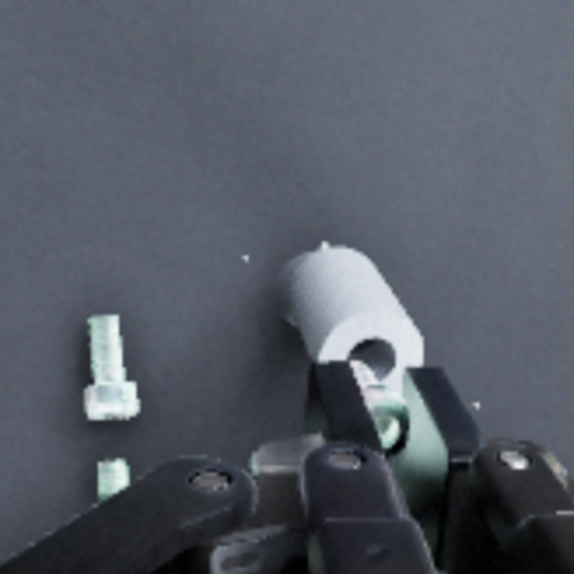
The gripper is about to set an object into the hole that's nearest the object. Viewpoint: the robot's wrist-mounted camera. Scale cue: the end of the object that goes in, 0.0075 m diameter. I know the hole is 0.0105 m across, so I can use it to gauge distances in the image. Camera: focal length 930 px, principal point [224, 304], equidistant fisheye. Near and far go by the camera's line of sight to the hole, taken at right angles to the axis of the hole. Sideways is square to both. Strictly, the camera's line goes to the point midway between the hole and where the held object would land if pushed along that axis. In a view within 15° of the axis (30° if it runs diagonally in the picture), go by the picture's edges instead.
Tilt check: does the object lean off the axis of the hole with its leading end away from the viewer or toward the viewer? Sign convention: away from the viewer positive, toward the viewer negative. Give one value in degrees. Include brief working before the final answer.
If it were straight, the object would be seen about 31° from end-on
It's seen about 27° from end-on
Its back end leans 31 - 27 = 4° toward the viewer, so its leading end points away from the viewer
So: 4
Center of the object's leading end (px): [353, 378]
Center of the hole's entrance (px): [371, 360]
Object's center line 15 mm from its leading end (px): [370, 410]
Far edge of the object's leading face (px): [360, 393]
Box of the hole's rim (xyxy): [346, 337, 397, 384]
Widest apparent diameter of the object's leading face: 38 px
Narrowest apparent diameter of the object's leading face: 34 px
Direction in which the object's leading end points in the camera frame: [-0.08, -0.32, 0.94]
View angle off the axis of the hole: 31°
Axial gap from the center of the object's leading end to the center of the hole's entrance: 3.3 mm
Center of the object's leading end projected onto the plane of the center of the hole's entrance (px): [349, 370]
